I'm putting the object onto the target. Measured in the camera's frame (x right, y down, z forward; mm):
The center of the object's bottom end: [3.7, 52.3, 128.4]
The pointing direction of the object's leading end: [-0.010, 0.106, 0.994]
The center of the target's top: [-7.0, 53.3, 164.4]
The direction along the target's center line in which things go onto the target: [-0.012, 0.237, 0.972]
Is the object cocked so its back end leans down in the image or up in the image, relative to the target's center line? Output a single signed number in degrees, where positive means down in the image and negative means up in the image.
8
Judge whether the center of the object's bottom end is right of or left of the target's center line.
Right
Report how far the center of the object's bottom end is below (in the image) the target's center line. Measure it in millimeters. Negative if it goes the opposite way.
7
